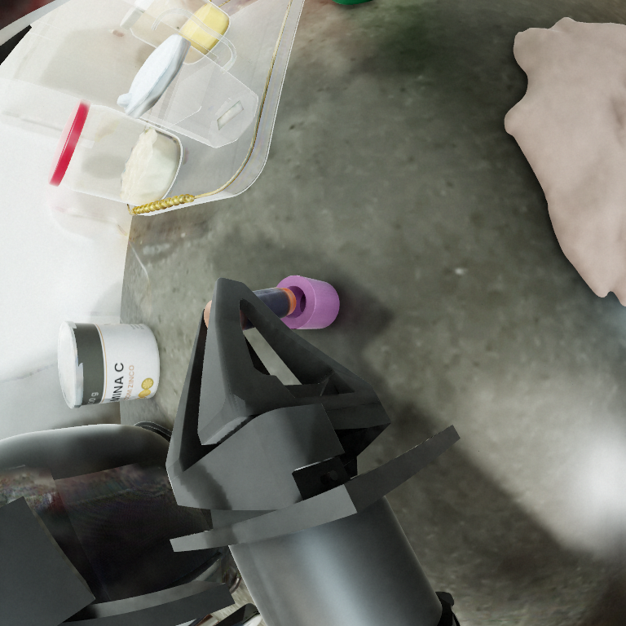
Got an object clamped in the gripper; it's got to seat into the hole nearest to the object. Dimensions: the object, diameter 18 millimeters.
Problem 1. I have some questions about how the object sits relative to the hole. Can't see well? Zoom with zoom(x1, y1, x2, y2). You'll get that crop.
zoom(200, 240, 330, 370)
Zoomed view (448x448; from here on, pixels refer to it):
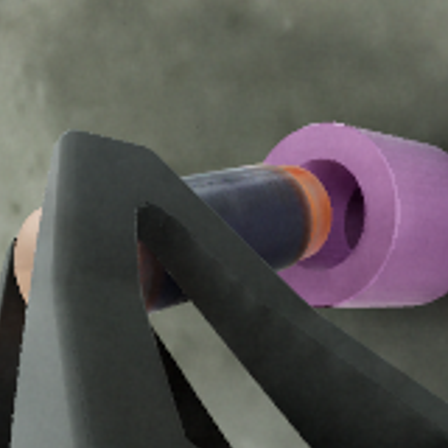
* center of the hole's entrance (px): (318, 214)
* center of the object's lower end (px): (291, 212)
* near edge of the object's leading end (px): (333, 215)
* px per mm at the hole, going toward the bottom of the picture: 5.7
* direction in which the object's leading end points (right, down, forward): [0.44, -0.16, 0.88]
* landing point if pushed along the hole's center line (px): (317, 214)
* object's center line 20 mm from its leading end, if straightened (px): (213, 204)
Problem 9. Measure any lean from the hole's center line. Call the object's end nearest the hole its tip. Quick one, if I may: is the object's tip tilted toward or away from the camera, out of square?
Away
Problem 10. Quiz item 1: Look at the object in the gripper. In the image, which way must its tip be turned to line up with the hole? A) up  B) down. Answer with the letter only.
B
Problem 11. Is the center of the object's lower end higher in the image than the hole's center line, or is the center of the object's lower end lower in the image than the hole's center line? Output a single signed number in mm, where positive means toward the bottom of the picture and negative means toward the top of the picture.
0.1
